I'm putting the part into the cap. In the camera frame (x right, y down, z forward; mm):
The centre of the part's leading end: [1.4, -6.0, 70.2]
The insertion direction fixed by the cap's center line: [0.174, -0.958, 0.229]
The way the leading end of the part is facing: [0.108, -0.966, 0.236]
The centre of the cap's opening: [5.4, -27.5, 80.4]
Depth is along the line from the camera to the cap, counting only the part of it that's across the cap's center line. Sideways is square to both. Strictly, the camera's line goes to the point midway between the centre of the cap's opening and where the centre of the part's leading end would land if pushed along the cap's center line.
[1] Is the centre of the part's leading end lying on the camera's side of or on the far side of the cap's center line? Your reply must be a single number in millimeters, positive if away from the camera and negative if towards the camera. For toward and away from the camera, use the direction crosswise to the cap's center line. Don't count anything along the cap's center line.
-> -5
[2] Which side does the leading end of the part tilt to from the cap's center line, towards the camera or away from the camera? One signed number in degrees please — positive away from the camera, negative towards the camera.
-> 0
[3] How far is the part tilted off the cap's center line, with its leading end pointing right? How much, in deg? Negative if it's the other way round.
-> -4
